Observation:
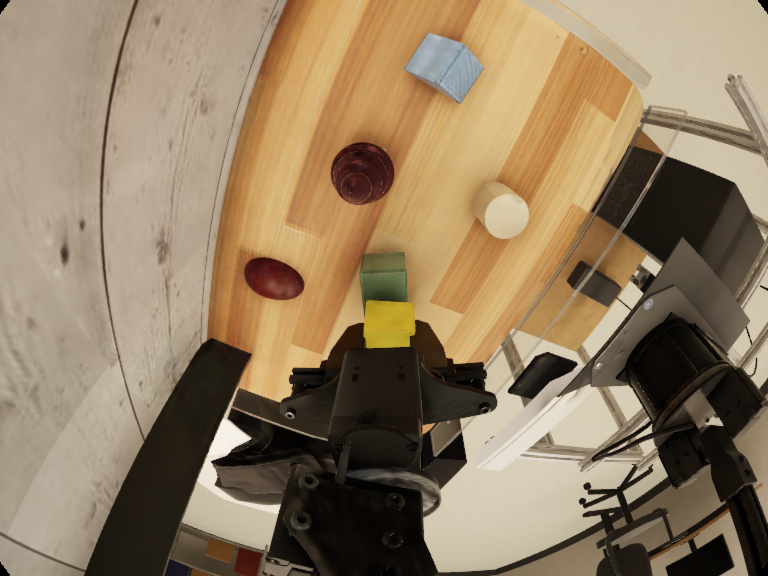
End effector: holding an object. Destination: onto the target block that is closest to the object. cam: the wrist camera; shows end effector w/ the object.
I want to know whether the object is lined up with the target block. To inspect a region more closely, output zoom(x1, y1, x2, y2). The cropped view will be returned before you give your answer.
zoom(300, 230, 450, 380)
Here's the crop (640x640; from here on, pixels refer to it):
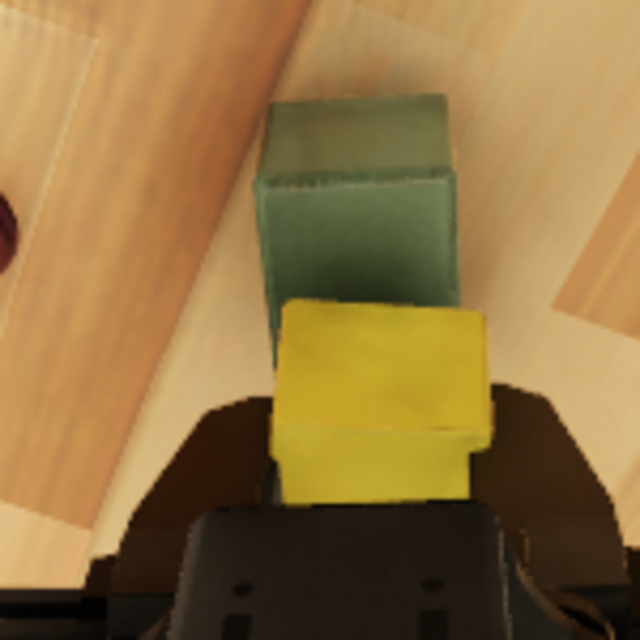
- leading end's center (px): [380, 382]
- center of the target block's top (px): [366, 351]
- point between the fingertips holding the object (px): [378, 447]
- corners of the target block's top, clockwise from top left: [250, 182], [456, 172], [465, 495], [289, 502]
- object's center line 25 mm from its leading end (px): [377, 493]
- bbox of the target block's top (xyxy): [250, 172, 465, 502]
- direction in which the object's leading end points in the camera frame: [0.02, -0.52, 0.85]
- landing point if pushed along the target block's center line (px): [380, 350]
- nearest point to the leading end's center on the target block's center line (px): [365, 383]

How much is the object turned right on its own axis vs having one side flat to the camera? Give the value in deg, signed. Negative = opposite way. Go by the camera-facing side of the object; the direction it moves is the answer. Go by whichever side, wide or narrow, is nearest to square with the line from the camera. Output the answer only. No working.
3

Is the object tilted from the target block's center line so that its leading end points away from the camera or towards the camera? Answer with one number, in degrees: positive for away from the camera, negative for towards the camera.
-1

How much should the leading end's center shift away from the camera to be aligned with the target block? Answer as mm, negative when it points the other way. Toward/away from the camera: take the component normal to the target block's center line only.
0.2

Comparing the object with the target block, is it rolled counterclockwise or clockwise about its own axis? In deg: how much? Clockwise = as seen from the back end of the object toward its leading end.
clockwise, 7°

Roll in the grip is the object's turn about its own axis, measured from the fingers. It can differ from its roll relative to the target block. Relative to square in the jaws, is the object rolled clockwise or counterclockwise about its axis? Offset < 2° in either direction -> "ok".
clockwise
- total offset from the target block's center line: 2.2 mm
